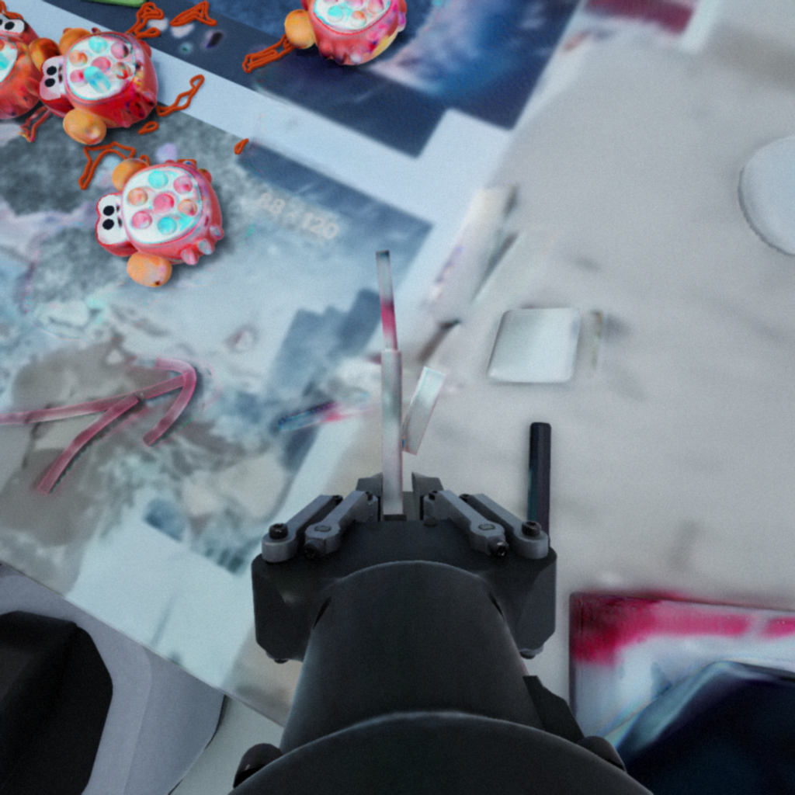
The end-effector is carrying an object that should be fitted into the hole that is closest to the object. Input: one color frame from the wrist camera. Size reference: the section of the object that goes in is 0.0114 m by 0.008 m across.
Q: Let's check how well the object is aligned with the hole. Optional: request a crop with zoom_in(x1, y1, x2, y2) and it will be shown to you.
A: zoom_in(330, 460, 440, 570)
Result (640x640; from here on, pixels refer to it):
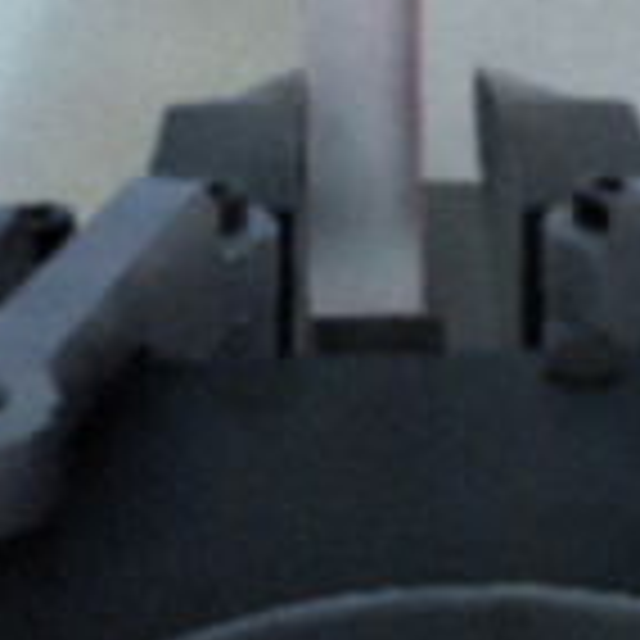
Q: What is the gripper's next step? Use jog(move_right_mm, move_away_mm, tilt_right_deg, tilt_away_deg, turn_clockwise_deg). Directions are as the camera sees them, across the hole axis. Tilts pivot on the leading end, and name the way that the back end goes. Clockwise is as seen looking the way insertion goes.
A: jog(1.9, 0.5, 4, -4, 1)
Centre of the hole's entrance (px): [380, 344]
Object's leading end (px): [363, 297]
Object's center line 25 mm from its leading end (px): [357, 57]
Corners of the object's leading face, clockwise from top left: [307, 281], [415, 275], [422, 313], [309, 319]
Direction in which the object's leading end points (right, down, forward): [0.02, 0.98, 0.18]
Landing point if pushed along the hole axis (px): [361, 346]
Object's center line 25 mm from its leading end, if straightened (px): [374, 65]
